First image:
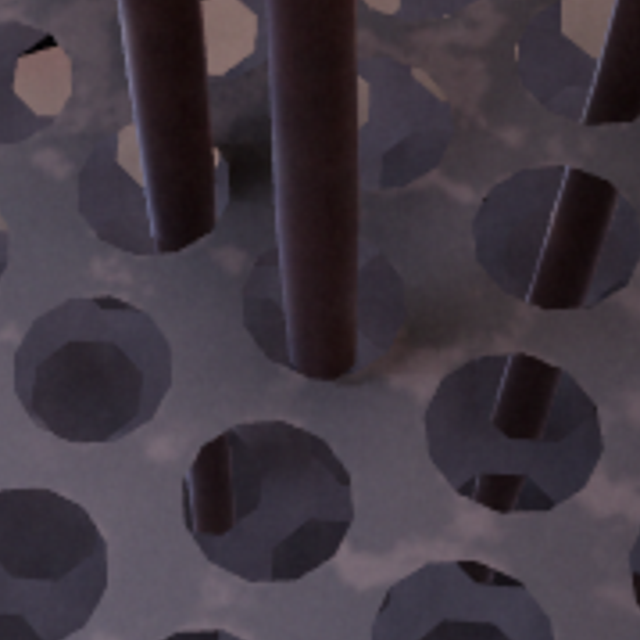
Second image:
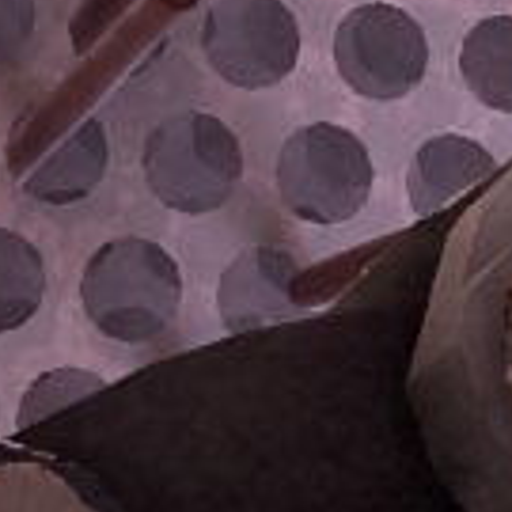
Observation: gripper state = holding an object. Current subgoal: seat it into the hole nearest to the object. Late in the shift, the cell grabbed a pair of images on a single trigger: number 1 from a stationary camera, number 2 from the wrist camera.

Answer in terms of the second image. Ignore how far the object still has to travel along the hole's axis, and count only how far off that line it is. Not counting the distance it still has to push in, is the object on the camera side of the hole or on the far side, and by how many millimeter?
On the far side, 3 mm.
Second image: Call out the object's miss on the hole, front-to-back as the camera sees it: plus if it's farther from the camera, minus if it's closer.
+3 mm
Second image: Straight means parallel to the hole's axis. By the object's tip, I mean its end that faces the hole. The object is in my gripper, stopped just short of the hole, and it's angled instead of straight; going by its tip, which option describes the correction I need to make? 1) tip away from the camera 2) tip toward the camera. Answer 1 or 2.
1
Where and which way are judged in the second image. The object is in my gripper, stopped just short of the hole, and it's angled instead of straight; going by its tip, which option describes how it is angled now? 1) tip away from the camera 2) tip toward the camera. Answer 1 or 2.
2
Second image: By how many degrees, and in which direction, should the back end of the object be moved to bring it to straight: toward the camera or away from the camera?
2°, toward the camera
